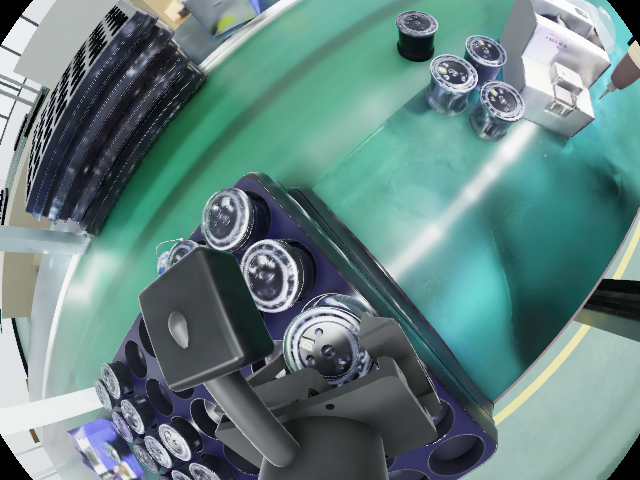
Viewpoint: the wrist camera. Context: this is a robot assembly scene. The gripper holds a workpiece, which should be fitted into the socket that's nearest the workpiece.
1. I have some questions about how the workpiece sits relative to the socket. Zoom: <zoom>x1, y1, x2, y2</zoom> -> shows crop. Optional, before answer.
<zoom>280, 240, 420, 380</zoom>
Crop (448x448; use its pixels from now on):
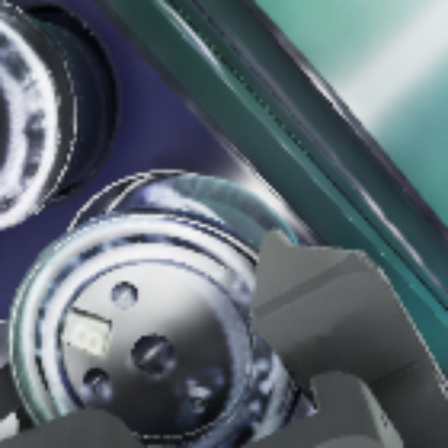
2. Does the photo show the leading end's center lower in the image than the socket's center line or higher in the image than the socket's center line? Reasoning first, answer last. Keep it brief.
Leading end at [194, 283], socket at [167, 282]
Gap along the axis ≈ 7.2 mm
Pushed straight in, it lands at [198, 278]
Its miss has a component of 6.0 px toward the top of the picture
Scale that way ≈ 2.91 px/mm
Offset = 6.0 / 2.91 = 2.1 mm
Final answer: Higher
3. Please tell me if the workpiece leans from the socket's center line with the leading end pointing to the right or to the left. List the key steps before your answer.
Leading end at [194, 283]
50 mm back along its center line: [167, 330]
If it were straight, that would be at [161, 332]
The difference has a component of 6.5 px to the right
At about 3.8 px/mm, that's 6.5 / 3.8 = 1.7 mm
Its rear end leans asin(1.7 / 50) = 2° that way, so its leading end points to the left
Final answer: Left
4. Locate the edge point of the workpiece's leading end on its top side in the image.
[196, 175]
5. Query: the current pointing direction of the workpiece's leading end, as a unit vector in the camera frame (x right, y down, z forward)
[0.22, 0.09, 0.97]
